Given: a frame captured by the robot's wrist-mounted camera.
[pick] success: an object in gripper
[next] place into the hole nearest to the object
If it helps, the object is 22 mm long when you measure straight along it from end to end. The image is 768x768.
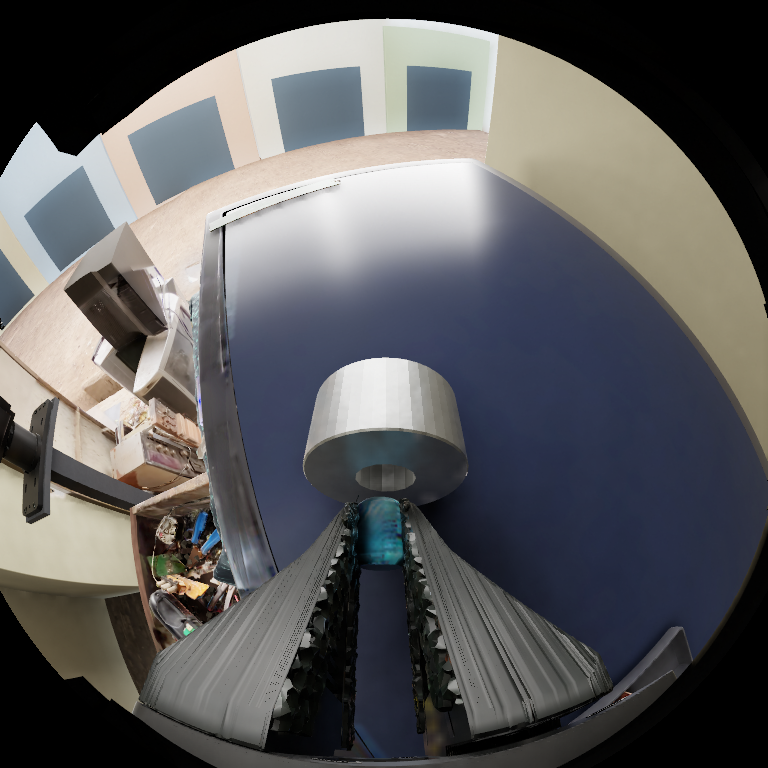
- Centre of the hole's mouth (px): (385, 478)
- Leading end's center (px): (380, 504)
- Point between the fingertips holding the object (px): (380, 515)
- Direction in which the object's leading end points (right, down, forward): [0.00, -0.69, 0.72]
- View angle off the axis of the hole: 62°
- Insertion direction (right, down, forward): [0.01, -0.70, 0.72]
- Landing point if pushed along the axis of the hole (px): (380, 481)
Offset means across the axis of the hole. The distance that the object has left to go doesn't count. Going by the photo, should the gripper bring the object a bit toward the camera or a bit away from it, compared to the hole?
A bit toward the camera, 1.9 mm.
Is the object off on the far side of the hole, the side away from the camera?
Yes
